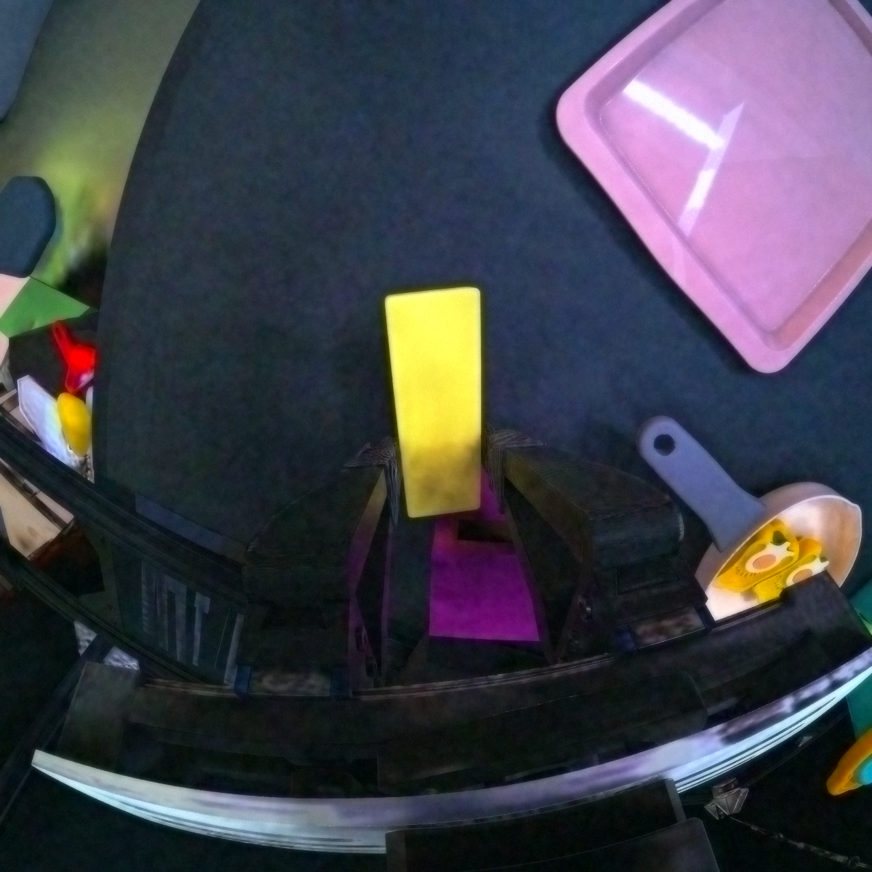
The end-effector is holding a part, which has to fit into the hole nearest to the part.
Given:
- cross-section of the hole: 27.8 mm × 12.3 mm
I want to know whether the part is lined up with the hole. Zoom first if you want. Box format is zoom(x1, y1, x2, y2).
zoom(220, 200, 680, 660)
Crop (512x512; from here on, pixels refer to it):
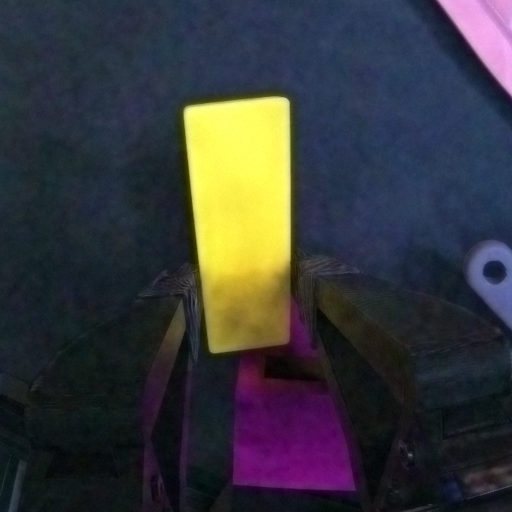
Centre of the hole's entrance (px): (309, 368)
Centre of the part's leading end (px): (247, 341)
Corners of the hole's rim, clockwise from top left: (265, 355), (350, 359), (354, 382), (263, 377)
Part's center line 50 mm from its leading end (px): (239, 195)
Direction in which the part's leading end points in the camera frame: [0.06, 0.88, 0.48]
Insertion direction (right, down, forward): [-0.03, 0.91, 0.40]
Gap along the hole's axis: 4 mm
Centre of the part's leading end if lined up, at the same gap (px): (310, 358)
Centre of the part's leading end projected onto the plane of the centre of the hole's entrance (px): (247, 351)
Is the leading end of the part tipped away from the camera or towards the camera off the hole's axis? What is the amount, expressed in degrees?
Away, 5°
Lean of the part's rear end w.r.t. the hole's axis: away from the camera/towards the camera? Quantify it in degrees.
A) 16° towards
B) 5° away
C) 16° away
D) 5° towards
D
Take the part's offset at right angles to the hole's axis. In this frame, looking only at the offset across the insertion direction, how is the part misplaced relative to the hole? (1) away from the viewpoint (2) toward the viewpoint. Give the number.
1
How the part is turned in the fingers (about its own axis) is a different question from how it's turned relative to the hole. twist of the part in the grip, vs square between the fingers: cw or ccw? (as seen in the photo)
ccw
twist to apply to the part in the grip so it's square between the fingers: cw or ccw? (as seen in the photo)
cw
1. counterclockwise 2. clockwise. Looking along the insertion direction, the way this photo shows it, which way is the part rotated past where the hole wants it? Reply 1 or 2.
1
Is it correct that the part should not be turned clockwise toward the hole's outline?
No
